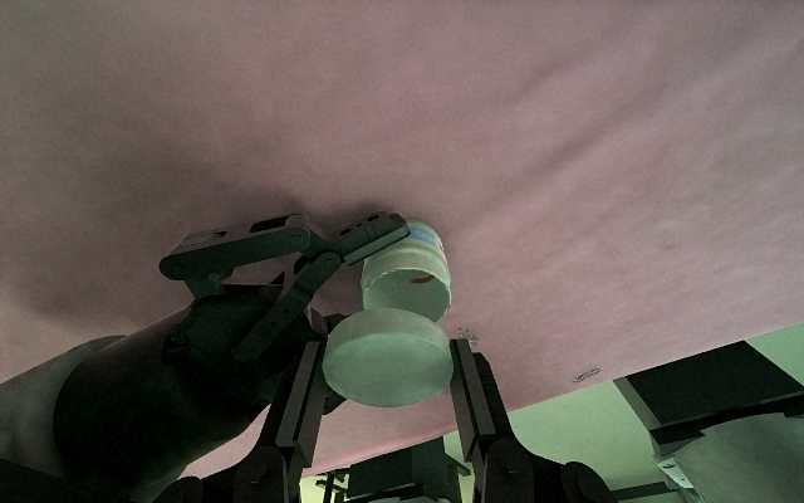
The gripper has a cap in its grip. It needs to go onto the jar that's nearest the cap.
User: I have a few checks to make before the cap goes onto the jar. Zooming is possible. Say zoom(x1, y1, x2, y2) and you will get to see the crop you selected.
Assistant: zoom(290, 250, 500, 460)
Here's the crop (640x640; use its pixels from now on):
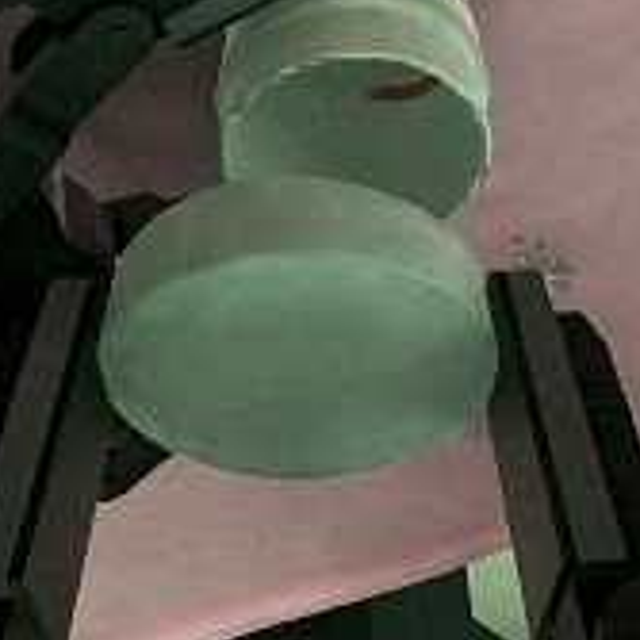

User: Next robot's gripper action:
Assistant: Shift the cap 8.5 mm right and 7.3 mm to the near side. Then guide it straight on.

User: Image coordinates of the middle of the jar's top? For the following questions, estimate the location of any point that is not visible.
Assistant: (353, 160)

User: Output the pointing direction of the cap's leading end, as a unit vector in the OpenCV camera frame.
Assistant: [-0.02, -0.56, 0.83]

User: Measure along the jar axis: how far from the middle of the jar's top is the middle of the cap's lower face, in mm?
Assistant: 21.5 mm

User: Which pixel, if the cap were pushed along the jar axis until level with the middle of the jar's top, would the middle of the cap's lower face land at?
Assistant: (303, 191)
